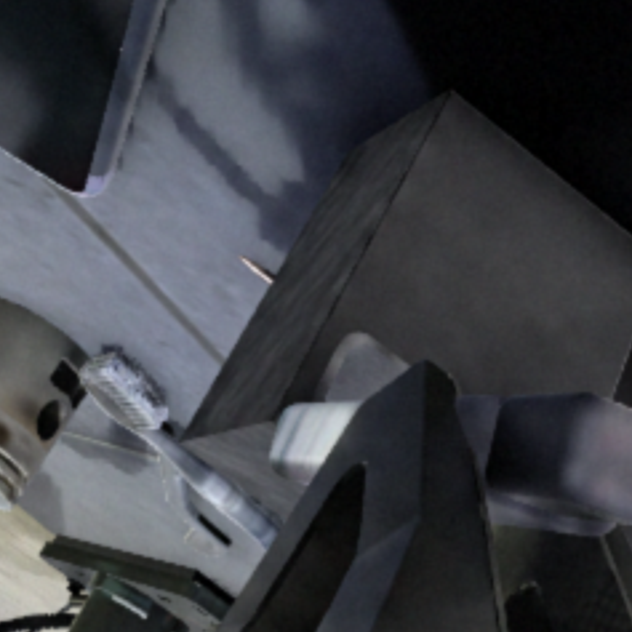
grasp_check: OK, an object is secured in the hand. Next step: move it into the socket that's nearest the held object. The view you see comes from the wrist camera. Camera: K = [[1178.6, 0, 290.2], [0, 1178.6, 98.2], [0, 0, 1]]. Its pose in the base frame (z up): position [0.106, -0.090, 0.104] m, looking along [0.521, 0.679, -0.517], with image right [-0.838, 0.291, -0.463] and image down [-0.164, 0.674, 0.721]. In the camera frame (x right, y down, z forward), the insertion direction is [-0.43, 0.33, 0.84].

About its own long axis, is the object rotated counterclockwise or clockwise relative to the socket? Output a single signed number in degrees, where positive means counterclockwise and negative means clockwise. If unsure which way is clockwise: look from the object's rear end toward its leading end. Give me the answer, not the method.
15
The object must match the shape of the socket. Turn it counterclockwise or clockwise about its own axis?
clockwise
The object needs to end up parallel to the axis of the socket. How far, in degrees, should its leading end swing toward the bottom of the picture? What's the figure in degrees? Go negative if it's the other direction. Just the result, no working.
4
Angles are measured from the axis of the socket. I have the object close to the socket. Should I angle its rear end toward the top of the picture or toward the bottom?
Top
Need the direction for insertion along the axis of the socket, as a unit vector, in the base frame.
[0.75, 0.67, 0.00]
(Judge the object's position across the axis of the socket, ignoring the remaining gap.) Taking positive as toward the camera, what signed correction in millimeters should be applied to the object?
-15 mm
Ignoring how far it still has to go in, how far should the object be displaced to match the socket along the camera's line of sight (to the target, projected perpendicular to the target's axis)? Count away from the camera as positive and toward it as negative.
+15 mm
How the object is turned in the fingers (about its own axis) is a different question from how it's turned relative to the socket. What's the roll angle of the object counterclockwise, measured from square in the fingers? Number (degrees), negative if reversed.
14
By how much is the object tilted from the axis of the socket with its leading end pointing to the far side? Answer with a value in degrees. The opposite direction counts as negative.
4
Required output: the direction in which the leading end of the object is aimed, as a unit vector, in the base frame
[0.74, 0.67, -0.11]
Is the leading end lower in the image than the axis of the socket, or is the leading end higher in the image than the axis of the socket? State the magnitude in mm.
lower, 4 mm
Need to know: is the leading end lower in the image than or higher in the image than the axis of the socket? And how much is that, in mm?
lower, 4 mm
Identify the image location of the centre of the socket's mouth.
[392, 414]
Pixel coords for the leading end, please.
[326, 454]
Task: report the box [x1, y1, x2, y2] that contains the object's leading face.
[267, 408, 382, 500]
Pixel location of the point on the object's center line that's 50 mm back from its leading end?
[500, 463]
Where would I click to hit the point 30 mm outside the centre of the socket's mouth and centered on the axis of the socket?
[499, 392]
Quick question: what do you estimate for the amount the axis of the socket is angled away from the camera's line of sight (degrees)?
31 degrees
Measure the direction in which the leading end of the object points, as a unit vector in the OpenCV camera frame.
[-0.37, 0.25, 0.89]
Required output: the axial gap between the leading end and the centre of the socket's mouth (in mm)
4 mm
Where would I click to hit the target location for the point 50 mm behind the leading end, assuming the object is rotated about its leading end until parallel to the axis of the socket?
[520, 423]
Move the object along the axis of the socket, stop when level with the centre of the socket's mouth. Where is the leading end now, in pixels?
[315, 456]
